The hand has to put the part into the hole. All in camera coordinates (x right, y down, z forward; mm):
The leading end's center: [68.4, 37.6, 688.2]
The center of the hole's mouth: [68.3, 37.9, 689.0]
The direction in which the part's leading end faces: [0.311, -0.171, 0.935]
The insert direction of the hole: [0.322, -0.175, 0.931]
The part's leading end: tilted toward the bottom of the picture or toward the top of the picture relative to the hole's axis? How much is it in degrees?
Down, 0.2°
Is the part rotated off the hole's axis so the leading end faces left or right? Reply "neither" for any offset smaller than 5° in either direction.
neither
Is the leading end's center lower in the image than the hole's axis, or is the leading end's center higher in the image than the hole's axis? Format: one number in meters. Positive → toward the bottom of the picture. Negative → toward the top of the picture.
-0.0005
